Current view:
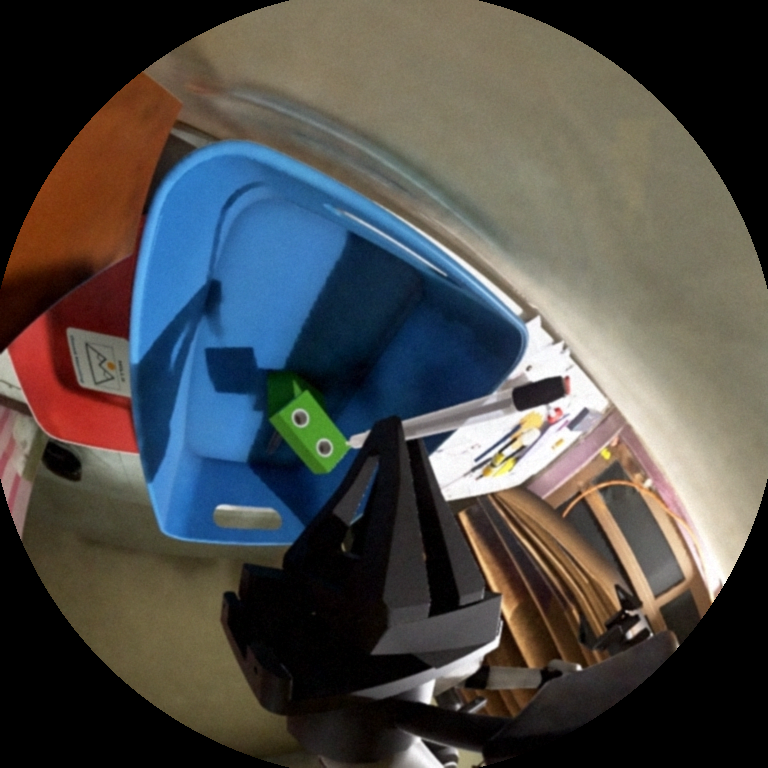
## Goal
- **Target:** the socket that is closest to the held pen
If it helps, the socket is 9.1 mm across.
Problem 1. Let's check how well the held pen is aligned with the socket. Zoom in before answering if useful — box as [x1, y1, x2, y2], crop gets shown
[290, 390, 390, 490]
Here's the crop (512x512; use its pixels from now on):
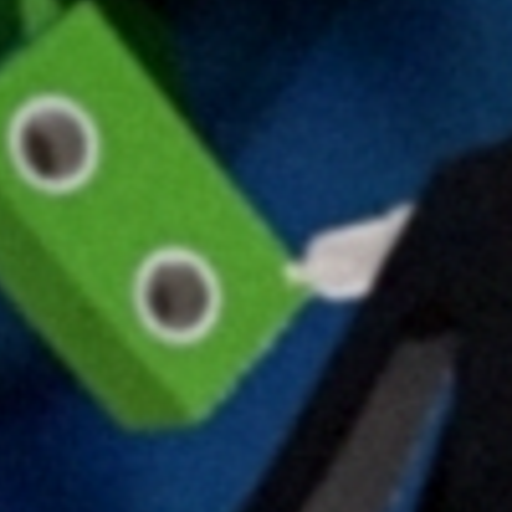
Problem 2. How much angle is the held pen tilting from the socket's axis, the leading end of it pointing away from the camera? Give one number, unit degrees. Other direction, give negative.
+1
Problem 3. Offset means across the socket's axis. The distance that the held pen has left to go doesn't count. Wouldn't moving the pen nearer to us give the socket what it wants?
Yes
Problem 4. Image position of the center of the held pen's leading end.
(288, 275)
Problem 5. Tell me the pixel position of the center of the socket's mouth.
(177, 295)
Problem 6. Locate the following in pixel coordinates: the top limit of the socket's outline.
(168, 258)
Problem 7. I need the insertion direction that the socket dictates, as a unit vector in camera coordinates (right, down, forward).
[-0.65, 0.30, 0.70]
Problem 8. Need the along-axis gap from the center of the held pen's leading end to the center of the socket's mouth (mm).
21.1 mm
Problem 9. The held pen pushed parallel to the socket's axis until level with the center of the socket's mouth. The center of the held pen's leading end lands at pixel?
(195, 296)
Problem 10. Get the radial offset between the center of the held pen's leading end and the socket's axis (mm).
2.5 mm
